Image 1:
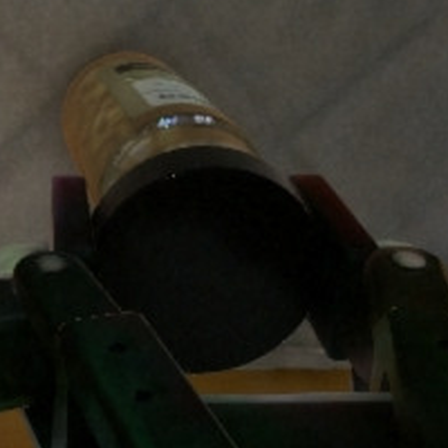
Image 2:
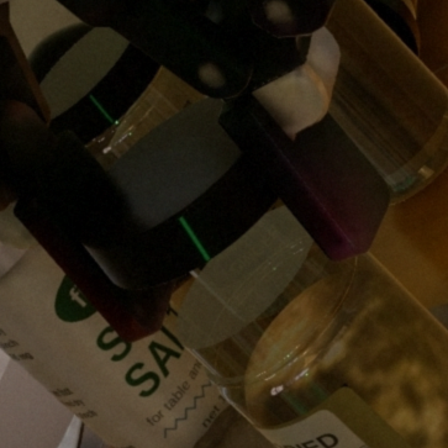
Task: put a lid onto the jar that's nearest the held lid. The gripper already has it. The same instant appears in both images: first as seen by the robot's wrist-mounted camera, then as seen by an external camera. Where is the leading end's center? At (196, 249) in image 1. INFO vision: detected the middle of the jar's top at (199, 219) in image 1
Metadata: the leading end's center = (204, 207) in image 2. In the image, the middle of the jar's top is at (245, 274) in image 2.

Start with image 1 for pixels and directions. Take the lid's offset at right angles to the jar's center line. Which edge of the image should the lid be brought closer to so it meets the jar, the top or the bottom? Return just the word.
bottom
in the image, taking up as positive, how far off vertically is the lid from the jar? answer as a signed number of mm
+1 mm
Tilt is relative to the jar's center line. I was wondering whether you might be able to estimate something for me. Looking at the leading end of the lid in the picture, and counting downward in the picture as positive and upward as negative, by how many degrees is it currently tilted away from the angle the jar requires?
-3.3°
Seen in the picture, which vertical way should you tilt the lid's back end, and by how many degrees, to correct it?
Up, 3.3°
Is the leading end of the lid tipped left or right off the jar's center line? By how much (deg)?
6.2° right
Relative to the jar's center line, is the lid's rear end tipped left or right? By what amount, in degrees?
6.2° left
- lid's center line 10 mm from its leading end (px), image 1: (205, 275)
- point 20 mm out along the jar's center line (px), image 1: (229, 259)
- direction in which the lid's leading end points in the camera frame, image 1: [-0.02, -0.39, 0.92]
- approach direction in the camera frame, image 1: [-0.13, -0.34, 0.93]
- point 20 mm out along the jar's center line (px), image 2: (173, 207)
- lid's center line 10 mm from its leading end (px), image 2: (172, 168)
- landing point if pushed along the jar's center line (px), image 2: (265, 266)
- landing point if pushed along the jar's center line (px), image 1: (173, 215)
